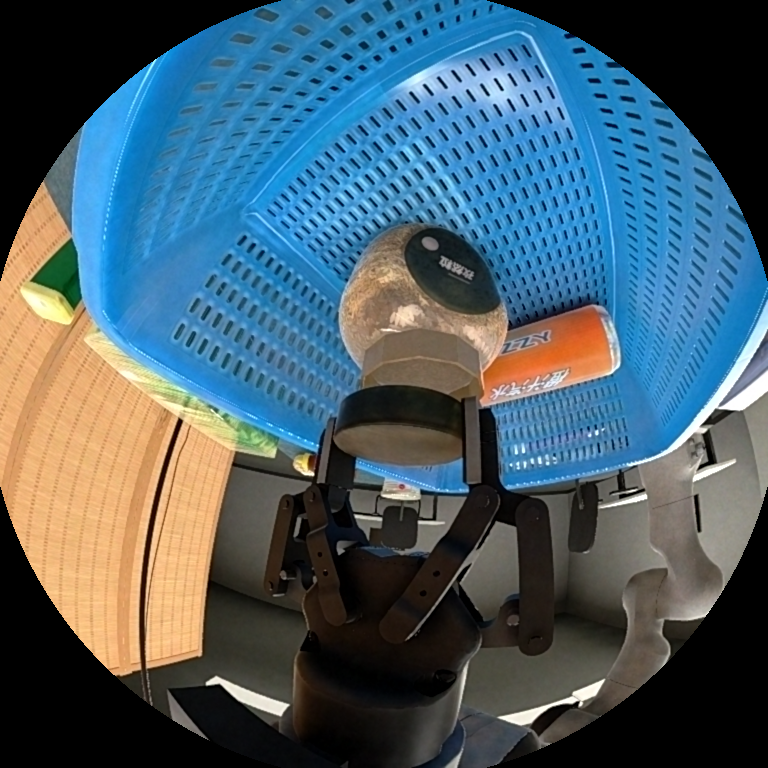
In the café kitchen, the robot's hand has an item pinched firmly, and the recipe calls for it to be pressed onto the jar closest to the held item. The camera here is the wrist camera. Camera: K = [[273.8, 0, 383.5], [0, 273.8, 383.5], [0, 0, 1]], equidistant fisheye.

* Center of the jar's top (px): [421, 394]
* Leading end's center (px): [404, 417]
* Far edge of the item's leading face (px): [403, 439]
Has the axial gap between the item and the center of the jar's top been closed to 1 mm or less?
No
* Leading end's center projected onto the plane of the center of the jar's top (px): [404, 407]
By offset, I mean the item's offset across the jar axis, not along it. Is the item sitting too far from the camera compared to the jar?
Yes
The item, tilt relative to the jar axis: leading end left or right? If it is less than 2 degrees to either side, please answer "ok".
ok
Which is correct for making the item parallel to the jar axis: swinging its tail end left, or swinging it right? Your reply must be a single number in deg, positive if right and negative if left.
0
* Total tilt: 1 degree
